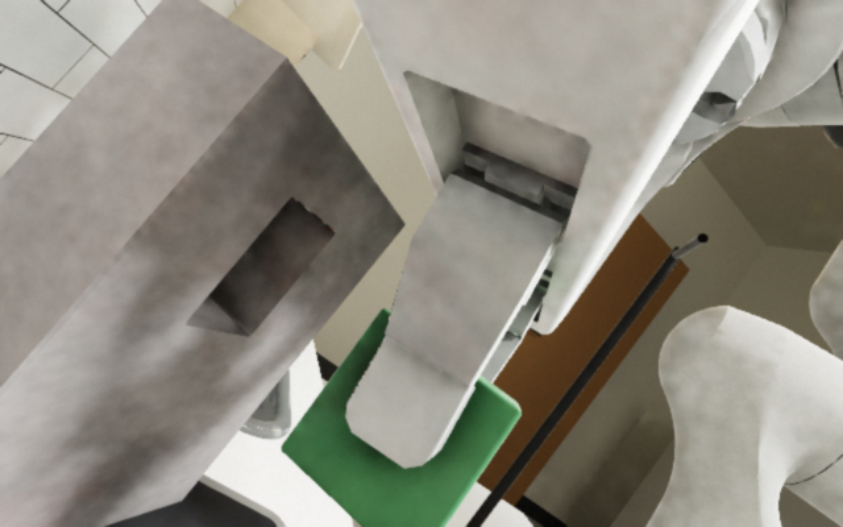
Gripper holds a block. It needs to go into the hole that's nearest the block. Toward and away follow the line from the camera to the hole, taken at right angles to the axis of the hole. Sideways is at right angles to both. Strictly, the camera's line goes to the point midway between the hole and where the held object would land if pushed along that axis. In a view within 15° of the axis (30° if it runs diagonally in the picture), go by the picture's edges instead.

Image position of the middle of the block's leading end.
(349, 376)
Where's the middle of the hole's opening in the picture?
(269, 273)
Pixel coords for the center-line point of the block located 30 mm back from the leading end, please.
(448, 457)
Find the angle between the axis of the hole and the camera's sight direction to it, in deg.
58 deg
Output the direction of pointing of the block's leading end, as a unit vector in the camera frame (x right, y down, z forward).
[-0.79, -0.55, 0.28]
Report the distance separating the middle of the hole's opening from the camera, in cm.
12.5 cm
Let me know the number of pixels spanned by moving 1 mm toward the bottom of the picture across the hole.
4.0
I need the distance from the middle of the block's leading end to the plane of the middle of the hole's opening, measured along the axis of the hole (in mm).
33.2 mm
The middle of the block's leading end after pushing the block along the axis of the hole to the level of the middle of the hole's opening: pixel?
(263, 295)
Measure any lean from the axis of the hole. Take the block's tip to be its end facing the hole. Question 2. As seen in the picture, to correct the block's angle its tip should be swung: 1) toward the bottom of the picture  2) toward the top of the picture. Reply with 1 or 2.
2
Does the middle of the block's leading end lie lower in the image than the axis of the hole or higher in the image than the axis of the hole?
lower
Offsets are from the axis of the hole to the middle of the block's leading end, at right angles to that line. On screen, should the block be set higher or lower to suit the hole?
higher
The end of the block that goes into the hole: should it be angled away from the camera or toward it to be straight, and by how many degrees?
Away from the camera, 2°
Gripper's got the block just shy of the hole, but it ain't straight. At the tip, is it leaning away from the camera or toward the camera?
Toward
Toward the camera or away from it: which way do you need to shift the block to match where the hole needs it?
Toward
